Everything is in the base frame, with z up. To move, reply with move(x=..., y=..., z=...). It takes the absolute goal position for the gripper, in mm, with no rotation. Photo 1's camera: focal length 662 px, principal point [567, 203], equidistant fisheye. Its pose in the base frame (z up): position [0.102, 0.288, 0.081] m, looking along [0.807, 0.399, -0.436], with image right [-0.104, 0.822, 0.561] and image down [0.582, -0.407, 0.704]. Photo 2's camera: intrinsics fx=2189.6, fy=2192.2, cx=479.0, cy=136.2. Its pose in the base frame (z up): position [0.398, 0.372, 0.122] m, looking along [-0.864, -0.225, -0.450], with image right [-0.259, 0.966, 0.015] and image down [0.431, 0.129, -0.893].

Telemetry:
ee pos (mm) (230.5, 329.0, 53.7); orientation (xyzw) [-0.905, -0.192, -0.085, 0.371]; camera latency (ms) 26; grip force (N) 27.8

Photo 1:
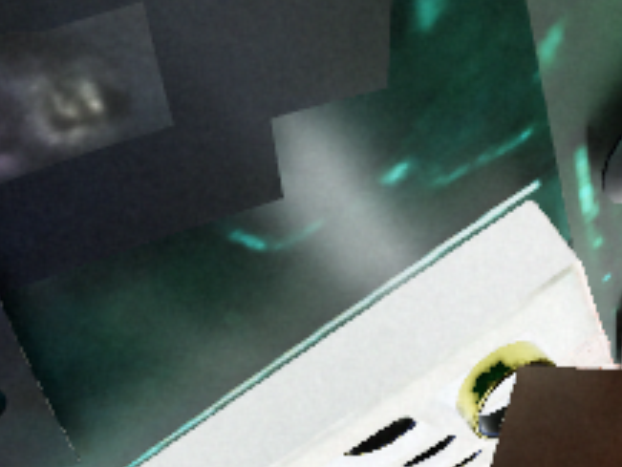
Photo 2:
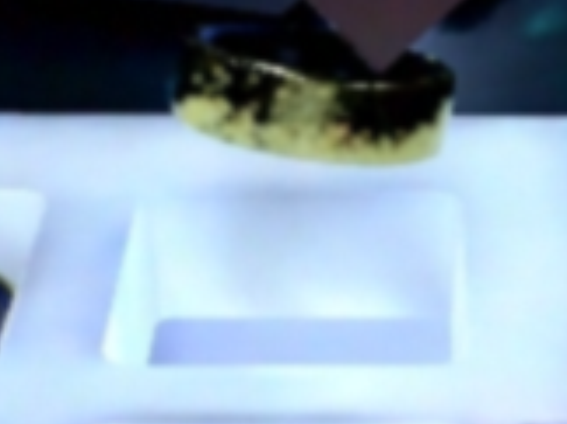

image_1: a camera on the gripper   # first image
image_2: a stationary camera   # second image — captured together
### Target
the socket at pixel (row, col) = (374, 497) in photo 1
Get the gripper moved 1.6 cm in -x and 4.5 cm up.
move(x=214.5, y=329.0, z=98.7)

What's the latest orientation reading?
[-0.905, -0.192, -0.085, 0.371]
